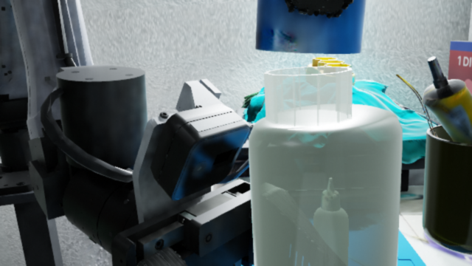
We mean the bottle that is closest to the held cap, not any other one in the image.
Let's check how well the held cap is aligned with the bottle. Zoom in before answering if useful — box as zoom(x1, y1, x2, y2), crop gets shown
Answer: zoom(210, 0, 380, 170)
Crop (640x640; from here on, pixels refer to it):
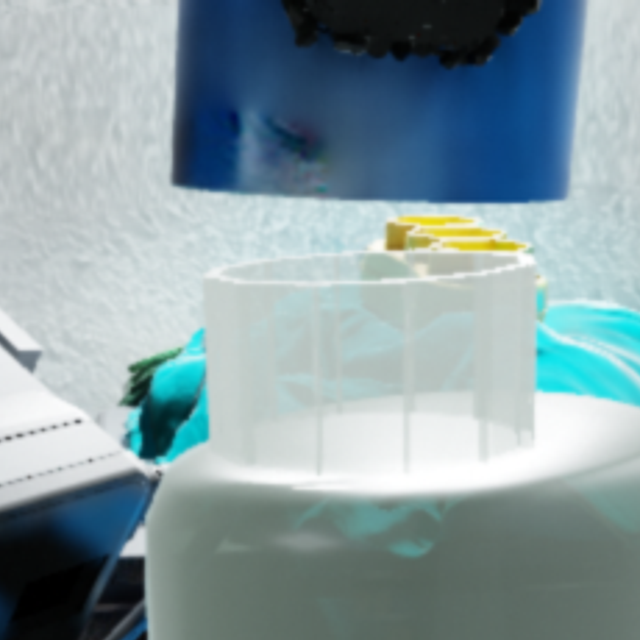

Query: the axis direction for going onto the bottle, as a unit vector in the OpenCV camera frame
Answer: [0.06, 0.97, 0.24]

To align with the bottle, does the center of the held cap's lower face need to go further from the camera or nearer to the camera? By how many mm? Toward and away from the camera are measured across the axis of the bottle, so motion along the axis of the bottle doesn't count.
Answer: Hard to tell from this view: probably between 9.0 mm nearer and 3.0 mm further. A closer look or another angle would help.

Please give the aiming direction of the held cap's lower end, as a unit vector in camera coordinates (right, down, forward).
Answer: [-0.03, 0.97, 0.25]

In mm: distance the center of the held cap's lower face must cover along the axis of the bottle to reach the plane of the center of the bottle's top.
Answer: 7.3 mm

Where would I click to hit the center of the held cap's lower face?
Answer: (365, 190)

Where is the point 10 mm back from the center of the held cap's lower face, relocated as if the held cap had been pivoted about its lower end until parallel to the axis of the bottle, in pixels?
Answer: (363, 84)

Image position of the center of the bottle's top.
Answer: (367, 265)

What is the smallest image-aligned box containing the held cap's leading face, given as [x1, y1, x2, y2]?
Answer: [170, 179, 568, 203]

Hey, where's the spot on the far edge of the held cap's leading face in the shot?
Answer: (365, 181)

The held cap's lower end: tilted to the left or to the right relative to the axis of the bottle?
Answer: Left

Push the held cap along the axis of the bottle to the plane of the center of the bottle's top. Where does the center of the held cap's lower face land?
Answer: (366, 265)
